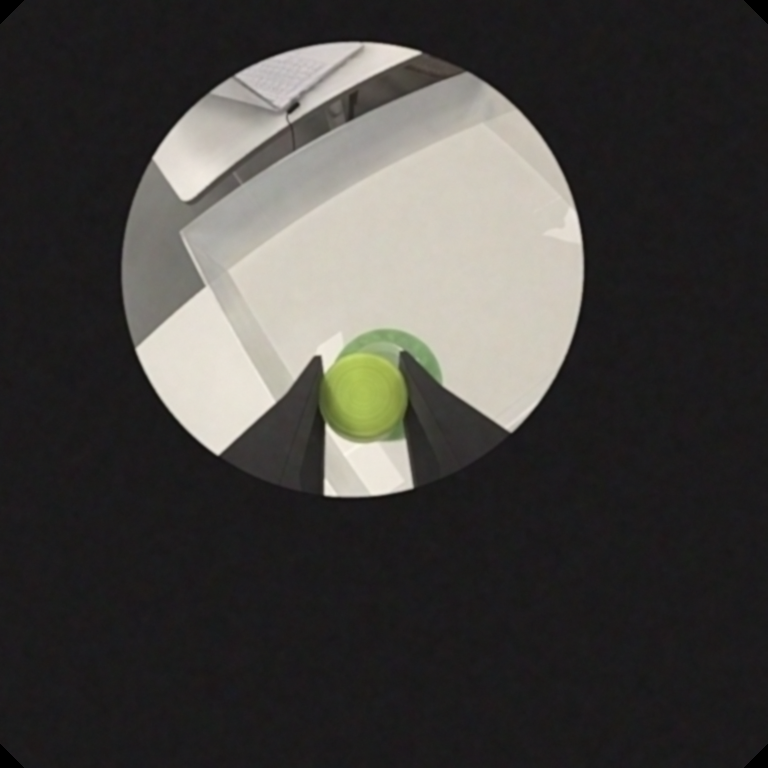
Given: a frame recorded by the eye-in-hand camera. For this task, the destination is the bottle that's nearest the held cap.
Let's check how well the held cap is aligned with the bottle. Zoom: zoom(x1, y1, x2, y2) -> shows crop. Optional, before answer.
zoom(280, 310, 480, 510)
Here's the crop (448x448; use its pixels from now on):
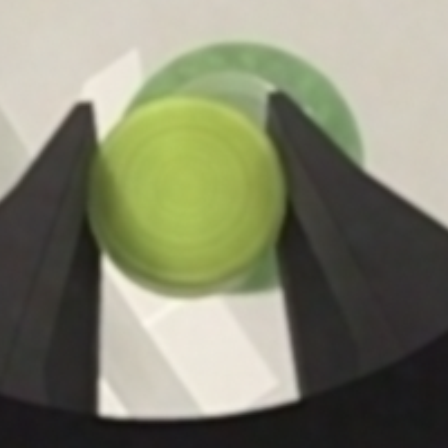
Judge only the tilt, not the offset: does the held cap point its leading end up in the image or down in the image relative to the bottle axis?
Down
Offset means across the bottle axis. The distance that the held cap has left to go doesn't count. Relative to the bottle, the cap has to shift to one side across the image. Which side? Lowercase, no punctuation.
right
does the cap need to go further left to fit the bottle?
no
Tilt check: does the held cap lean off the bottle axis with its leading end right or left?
Left
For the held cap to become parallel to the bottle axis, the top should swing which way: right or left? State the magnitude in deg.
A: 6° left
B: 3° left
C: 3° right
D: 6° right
A
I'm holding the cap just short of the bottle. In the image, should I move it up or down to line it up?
up
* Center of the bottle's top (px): (222, 138)
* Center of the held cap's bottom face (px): (186, 205)
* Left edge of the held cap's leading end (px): (92, 203)
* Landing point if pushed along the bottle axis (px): (200, 212)
